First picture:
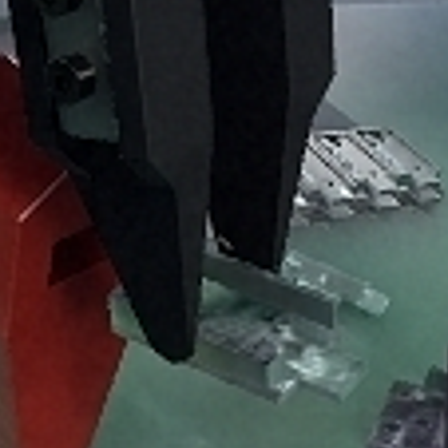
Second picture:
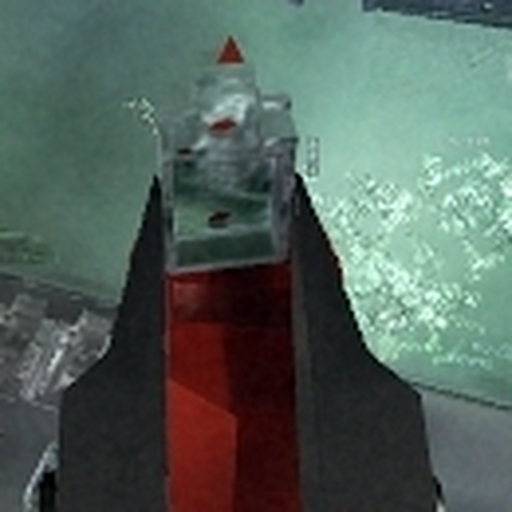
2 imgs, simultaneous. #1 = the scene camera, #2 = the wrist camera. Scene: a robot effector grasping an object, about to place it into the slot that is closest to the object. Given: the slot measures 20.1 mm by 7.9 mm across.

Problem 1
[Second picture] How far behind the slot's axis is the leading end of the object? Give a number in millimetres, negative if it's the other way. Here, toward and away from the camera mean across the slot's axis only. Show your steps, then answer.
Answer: The second picture: leading end at (222, 250), slot at (235, 305)
The first picture: leading end at (145, 283), slot at (95, 244)
Let g be the gap along the axis, d the offset away from the second picture's camera, and s the offset to the right in the second picture
s ≈ -2.4 mm
In the second picture it looks 8.0 mm out along the axis: 0.66 g + 0.75 d + 0.01 s = 8.0
In the first picture it looks 0.9 mm across the axis (down is positive): 0.82 d + 0.58 s = 0.9
Solving: g = 9.0 mm, d = 2.8 mm
So: 2.8
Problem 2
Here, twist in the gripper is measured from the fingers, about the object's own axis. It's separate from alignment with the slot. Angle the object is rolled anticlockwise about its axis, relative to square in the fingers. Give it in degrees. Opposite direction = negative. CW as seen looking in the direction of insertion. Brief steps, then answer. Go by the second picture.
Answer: Across its leading end, its midline runs from (163, 257) to (281, 243)
Square in the fingers, that would run from (162, 250) to (282, 250)
So it's rolled about 7° anticlockwise
So: 7
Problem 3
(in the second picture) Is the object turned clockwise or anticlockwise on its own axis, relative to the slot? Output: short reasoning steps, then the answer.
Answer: Across its leading end, its midline runs from (163, 257) to (281, 243)
Matched to the slot, that would run from (162, 248) to (282, 253)
So it's rolled about 10° anticlockwise
So: anticlockwise
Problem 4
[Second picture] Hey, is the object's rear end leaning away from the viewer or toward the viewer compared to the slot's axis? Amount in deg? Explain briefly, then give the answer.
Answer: If it were straight, the object would be seen about 45° from end-on
It's seen about 34° from end-on
Its rear end leans 45 - 34 = 11° toward the viewer, so its leading end points away from the viewer
So: 11° toward
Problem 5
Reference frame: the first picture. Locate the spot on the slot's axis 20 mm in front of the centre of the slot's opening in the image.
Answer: (196, 308)
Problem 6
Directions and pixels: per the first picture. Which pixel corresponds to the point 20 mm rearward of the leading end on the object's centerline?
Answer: (252, 327)
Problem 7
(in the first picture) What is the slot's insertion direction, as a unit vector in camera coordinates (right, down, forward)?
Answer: [-0.80, -0.53, 0.30]
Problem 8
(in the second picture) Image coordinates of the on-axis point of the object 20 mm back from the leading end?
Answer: (224, 168)
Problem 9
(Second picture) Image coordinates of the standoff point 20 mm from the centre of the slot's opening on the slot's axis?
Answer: (240, 211)
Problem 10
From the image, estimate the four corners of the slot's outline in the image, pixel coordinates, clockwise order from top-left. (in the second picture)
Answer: (173, 282), (297, 289), (301, 328), (170, 321)
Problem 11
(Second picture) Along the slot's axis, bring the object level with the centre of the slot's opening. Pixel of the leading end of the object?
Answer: (220, 290)
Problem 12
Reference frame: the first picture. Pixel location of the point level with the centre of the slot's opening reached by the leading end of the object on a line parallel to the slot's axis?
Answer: (102, 256)
